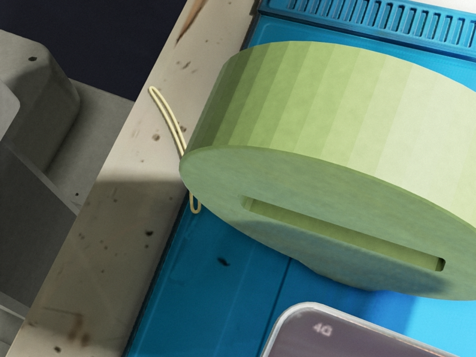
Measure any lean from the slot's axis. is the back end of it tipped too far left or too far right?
left
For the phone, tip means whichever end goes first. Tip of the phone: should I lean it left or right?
Left.
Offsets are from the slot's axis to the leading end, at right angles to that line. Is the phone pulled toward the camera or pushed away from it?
pulled
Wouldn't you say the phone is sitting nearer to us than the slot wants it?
Yes
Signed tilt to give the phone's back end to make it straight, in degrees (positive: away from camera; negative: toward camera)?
+7°
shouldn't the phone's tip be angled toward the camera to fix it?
yes
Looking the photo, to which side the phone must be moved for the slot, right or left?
Left
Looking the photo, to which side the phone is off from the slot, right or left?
Right
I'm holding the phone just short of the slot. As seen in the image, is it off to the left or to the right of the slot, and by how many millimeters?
To the right, 29.6 mm
